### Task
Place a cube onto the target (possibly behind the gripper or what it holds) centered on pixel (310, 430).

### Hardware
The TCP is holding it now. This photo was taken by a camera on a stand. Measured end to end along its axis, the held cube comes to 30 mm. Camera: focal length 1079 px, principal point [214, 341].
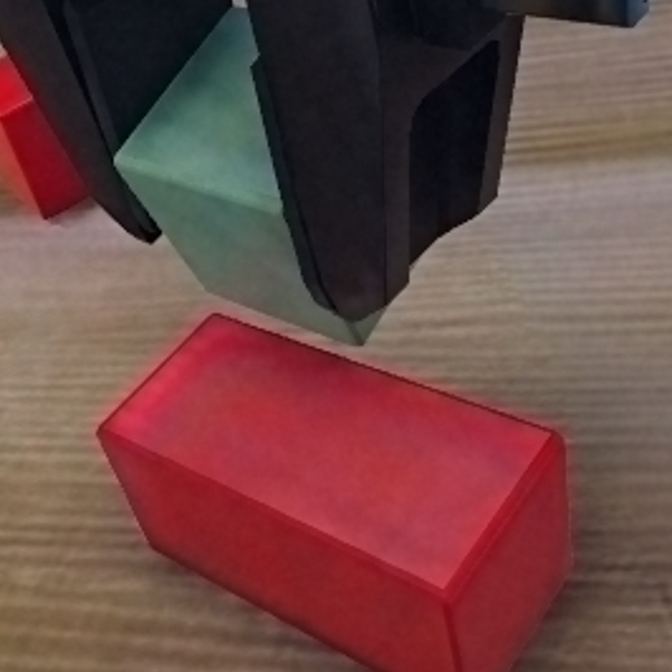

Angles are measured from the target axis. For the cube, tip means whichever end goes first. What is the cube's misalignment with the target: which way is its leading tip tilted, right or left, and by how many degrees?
Right, 11 degrees
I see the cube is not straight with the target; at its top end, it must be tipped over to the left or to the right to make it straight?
It must be tipped to the right.
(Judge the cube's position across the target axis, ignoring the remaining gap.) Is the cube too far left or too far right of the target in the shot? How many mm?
Right, 9.5 mm
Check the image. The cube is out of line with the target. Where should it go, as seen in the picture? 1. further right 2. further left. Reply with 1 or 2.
2
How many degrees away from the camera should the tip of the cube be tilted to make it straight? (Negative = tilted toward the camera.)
-11°
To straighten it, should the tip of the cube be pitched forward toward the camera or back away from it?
The tip should be pitched forward toward the camera.
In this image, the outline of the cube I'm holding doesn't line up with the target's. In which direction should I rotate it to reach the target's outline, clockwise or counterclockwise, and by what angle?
Counterclockwise, 2°.
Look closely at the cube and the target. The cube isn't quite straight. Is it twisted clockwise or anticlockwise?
clockwise
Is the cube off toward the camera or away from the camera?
away from the camera
